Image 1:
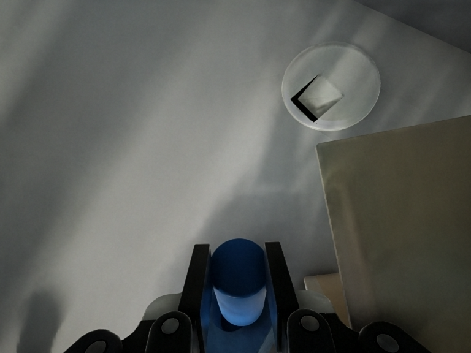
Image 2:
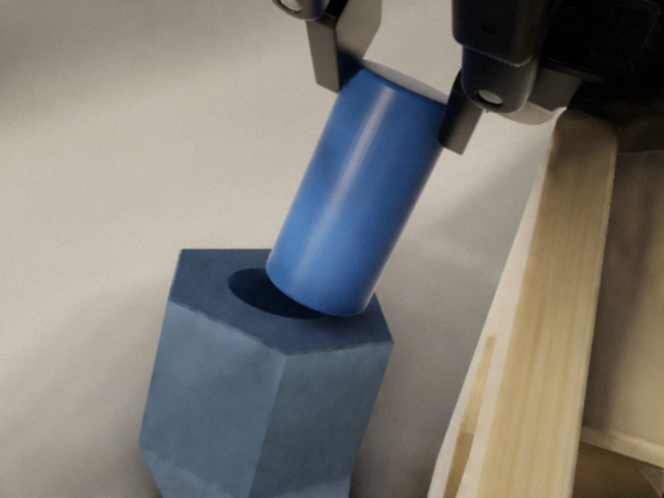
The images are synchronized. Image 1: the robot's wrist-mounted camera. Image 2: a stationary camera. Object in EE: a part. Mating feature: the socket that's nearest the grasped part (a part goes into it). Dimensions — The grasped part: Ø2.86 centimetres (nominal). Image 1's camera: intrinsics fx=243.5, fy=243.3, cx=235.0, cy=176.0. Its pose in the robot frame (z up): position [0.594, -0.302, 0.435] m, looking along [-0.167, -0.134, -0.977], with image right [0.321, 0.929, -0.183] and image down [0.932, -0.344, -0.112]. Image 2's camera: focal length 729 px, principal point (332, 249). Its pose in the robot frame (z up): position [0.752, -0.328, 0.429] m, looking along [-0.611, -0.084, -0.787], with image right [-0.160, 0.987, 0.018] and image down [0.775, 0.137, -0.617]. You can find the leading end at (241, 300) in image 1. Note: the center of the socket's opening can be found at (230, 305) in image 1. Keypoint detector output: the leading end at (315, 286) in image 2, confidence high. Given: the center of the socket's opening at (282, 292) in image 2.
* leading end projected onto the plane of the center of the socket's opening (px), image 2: (311, 301)
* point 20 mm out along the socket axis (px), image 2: (300, 222)
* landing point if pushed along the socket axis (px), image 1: (242, 302)
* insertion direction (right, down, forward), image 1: [0.18, 0.66, 0.73]
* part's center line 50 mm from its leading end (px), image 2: (395, 111)
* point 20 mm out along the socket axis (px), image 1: (223, 296)
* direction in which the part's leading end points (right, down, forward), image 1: [0.04, 0.67, 0.74]
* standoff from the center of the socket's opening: 4.2 mm
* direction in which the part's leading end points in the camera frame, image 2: [-0.39, 0.85, 0.35]
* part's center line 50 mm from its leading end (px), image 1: (239, 271)
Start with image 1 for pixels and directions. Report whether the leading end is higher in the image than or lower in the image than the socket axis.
higher
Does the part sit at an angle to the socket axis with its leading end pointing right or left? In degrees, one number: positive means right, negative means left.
-8.3
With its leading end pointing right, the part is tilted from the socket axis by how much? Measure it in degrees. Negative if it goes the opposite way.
-8.3
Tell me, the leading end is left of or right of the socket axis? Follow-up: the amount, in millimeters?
right, 7.9 mm
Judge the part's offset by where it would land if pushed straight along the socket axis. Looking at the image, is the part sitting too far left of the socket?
No
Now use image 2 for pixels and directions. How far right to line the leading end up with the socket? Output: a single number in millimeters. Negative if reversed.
-8.0
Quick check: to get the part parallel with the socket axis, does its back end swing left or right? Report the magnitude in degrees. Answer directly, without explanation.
left, 8.1°
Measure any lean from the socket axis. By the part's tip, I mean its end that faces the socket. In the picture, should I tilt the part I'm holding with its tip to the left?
No
